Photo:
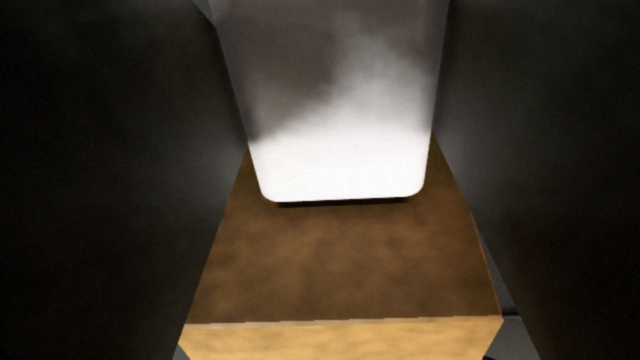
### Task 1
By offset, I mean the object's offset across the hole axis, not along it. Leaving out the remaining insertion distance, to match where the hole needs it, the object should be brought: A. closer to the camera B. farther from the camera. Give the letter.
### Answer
B
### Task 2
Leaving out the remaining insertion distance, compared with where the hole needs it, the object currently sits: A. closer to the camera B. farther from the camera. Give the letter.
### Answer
A
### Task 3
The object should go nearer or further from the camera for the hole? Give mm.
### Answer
Further, 2.7 mm.
